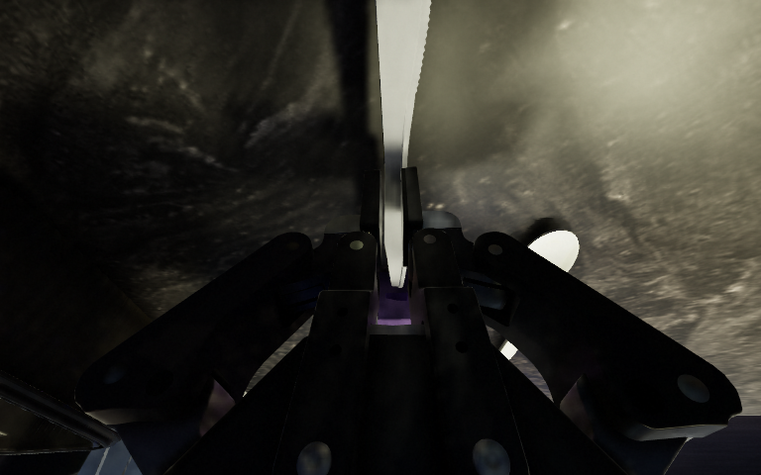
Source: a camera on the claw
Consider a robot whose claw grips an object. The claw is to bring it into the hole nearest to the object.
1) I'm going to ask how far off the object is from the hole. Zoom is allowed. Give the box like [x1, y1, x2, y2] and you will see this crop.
[350, 220, 450, 320]
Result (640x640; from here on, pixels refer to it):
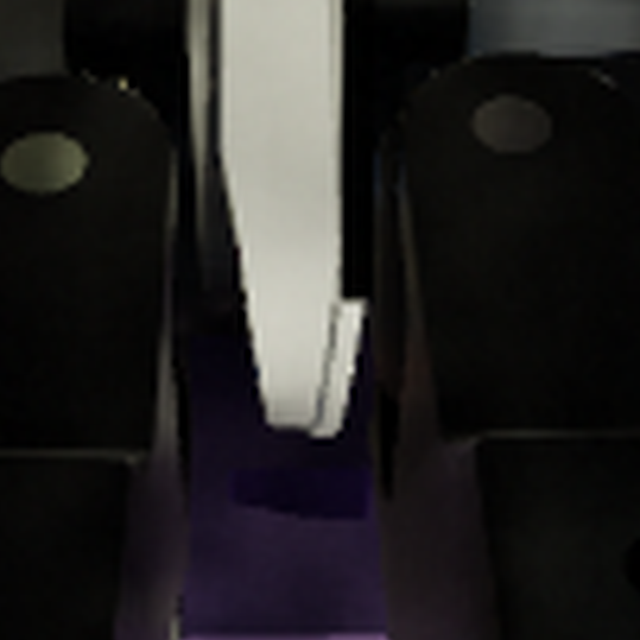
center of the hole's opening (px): (298, 492)
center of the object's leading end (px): (303, 422)
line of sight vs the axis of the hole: 39 deg
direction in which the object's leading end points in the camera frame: [0.03, 0.73, 0.68]
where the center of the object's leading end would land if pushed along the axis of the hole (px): (304, 489)
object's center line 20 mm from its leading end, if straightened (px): (300, 263)

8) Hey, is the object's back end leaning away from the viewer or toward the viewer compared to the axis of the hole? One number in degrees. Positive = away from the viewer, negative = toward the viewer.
-3
